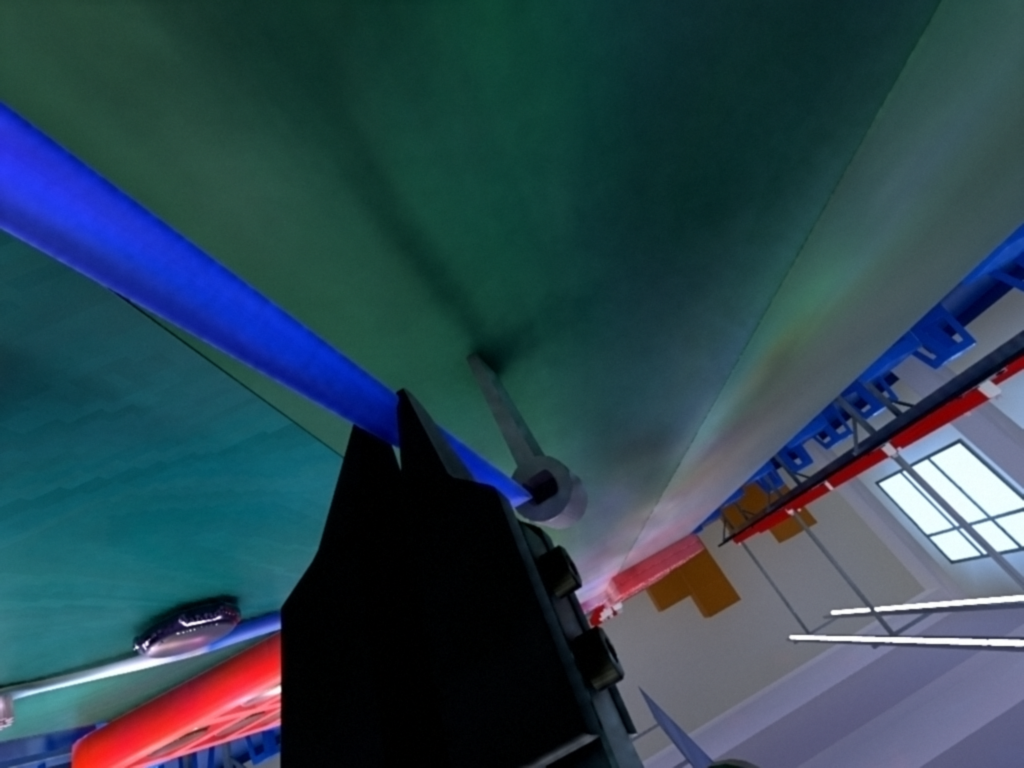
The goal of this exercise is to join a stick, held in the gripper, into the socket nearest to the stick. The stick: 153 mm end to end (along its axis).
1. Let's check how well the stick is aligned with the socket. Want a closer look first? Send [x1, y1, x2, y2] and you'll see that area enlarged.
[460, 450, 570, 560]
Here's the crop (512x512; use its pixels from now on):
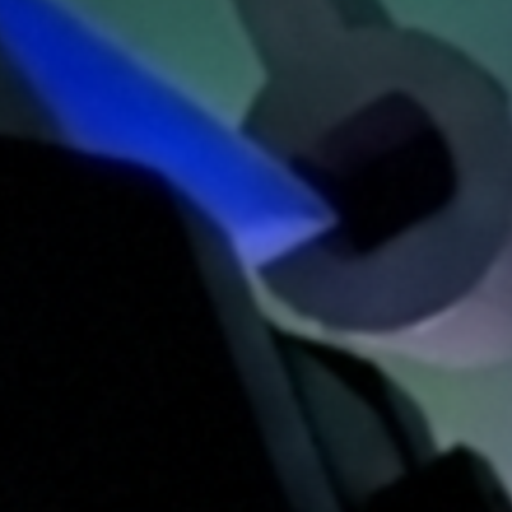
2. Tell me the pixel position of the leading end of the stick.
(288, 244)
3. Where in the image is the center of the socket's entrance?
(371, 175)
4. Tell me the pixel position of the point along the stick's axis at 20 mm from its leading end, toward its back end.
(190, 181)
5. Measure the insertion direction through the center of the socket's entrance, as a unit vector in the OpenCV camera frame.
[0.34, 0.36, 0.87]
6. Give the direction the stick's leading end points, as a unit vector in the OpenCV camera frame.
[0.33, 0.42, 0.85]
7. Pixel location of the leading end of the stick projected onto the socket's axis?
(361, 170)
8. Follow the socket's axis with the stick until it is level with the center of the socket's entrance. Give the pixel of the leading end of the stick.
(299, 248)
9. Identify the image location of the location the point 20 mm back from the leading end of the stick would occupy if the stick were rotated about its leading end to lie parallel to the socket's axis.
(186, 201)
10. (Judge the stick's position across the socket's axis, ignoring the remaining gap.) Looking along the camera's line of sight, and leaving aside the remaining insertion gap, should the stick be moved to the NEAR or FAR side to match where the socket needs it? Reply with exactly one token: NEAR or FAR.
NEAR
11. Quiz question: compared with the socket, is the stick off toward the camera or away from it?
Away from it
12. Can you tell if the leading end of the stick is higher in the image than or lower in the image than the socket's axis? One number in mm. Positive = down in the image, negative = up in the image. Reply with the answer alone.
+7
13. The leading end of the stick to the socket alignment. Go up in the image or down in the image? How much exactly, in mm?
7 mm up
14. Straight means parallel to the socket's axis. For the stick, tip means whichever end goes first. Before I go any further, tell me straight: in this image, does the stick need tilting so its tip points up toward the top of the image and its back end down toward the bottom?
Yes
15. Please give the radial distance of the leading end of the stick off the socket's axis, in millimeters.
7
